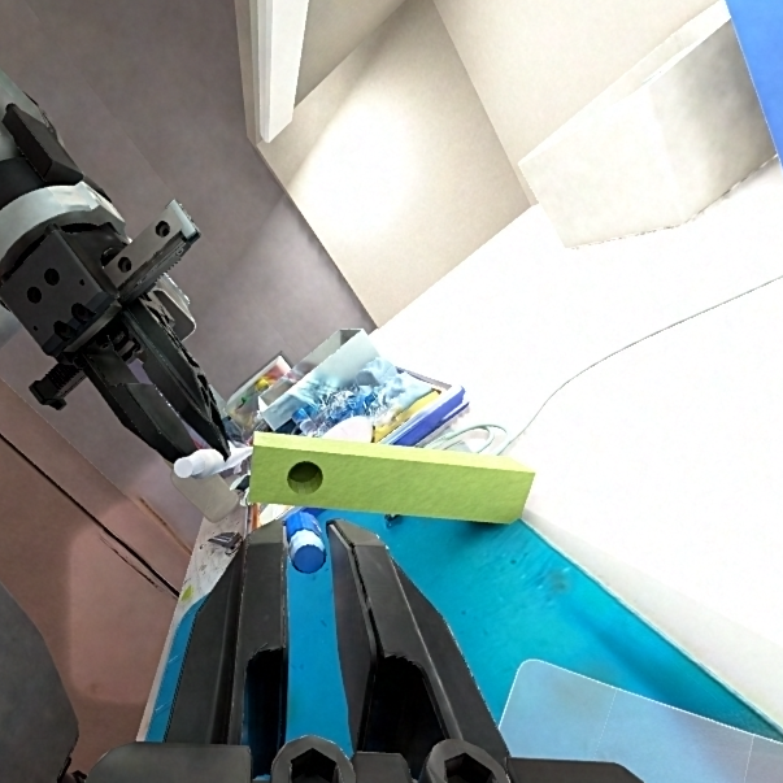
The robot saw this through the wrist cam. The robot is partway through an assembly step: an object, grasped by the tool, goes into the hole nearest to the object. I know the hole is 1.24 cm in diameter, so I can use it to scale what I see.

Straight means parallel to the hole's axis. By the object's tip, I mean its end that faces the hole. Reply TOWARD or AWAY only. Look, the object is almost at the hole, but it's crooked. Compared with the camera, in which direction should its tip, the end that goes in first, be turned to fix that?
TOWARD

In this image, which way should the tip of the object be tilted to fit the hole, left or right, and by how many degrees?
Right, 2 degrees

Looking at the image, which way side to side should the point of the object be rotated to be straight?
Right

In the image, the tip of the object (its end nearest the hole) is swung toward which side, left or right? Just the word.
left

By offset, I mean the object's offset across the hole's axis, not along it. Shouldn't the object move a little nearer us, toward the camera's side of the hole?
Yes

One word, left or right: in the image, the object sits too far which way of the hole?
left

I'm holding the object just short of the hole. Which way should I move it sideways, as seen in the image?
Right.
